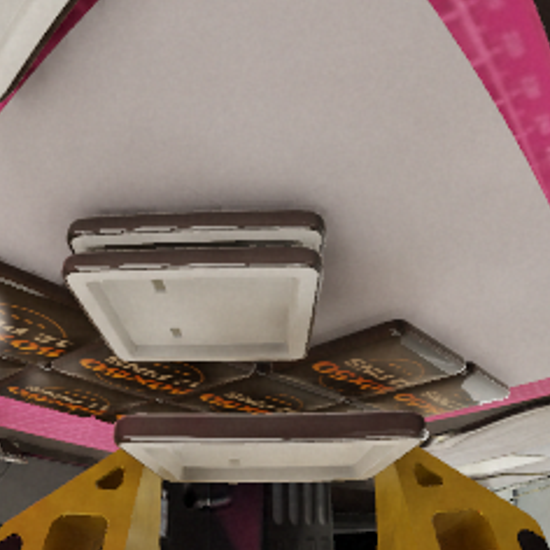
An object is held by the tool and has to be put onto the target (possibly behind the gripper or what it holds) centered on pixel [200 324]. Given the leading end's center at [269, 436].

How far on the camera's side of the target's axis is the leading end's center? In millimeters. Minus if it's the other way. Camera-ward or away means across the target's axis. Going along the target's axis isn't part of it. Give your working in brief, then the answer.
Leading end at [269, 436], target at [200, 324]
Gap along the axis ≈ 26.0 mm
Pushed straight on, it lands at [267, 315]
Its miss has a component of 9.0 px nearer to the camera
Scale that way ≈ 1.89 px/mm
Offset = 9.0 / 1.89 = 4.8 mm
So: 4.8
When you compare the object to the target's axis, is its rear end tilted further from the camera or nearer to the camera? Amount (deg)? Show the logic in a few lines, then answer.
If it were straight, the object would be seen about 78° from end-on
It's seen about 78° from end-on
Its rear end leans 78 - 78 = 0°
So: 0°
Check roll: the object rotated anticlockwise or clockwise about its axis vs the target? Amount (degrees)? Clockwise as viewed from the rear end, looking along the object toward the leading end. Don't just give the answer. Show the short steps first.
Across its leading end, its midline runs from [151, 435] to [386, 432]
Matched to the target, that would run from [151, 435] to [386, 432]
So it's rolled about 0°
So: 0°
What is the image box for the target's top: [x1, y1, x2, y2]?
[53, 264, 328, 363]
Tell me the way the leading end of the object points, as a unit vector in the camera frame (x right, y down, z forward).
[0.00, -0.91, 0.41]
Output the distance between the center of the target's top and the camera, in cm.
12.0 cm
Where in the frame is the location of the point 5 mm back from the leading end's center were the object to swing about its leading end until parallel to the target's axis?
[269, 460]
